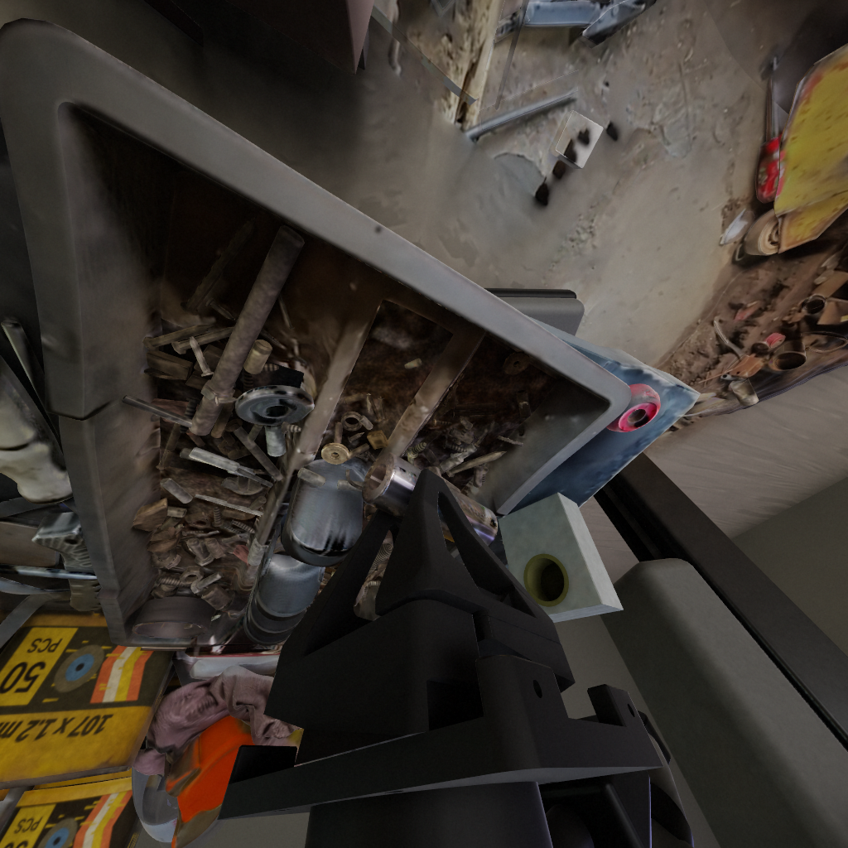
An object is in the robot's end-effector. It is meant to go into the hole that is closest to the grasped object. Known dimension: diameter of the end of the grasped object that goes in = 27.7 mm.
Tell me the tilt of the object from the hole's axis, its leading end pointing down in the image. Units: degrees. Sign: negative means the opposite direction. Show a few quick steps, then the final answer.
Leading end at [480, 529]
50 mm back along its center line: [423, 501]
If it were straight, that would be at [420, 505]
The difference has a component of 5.2 px up in the image
At about 1.88 px/mm, that's 5.2 / 1.88 = 2.8 mm
Its rear end leans asin(2.8 / 50) = 3° that way, so its leading end points down in the image
Final answer: 3

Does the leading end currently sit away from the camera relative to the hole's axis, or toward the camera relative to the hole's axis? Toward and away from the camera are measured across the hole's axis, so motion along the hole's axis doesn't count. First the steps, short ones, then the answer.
Leading end at [480, 529], hole at [544, 579]
Gap along the axis ≈ 84.4 mm
Pushed straight in, it lands at [551, 556]
Its miss has a component of 2.5 px toward the camera
Scale that way ≈ 1.28 px/mm
Offset = 2.5 / 1.28 = 2.0 mm
Final answer: Toward

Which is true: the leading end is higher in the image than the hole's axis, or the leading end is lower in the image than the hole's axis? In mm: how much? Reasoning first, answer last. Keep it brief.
Leading end at [480, 529], hole at [544, 579]
Gap along the axis ≈ 84.4 mm
Pushed straight in, it lands at [551, 556]
Its miss has a component of 23.5 px up in the image
Scale that way ≈ 1.38 px/mm
Offset = 23.5 / 1.38 = 17.0 mm
Final answer: 17.0 mm higher
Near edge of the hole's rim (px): [564, 586]
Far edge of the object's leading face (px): [465, 524]
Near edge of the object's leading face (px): [497, 534]
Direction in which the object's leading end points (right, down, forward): [0.73, 0.49, 0.48]
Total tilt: 3 degrees
